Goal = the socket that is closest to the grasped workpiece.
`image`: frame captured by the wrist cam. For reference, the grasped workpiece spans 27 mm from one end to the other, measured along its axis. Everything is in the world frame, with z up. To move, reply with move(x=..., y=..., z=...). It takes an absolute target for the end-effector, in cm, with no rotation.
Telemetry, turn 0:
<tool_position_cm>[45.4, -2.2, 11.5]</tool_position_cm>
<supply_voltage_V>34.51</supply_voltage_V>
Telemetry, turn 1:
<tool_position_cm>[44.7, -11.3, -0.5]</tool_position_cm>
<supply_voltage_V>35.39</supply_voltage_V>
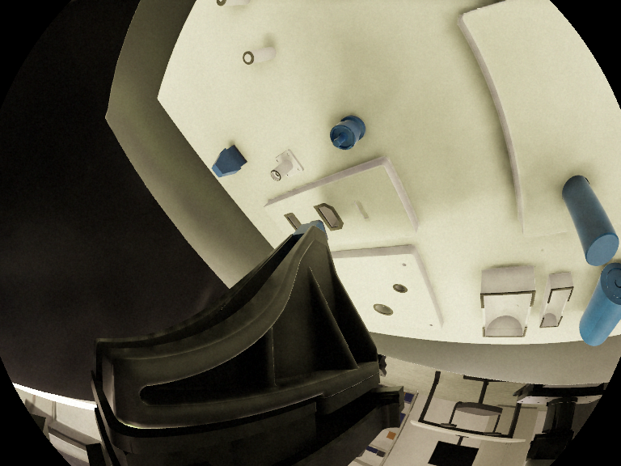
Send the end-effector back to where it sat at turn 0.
move(x=45.4, y=-2.2, z=11.5)
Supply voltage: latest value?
35.39 V
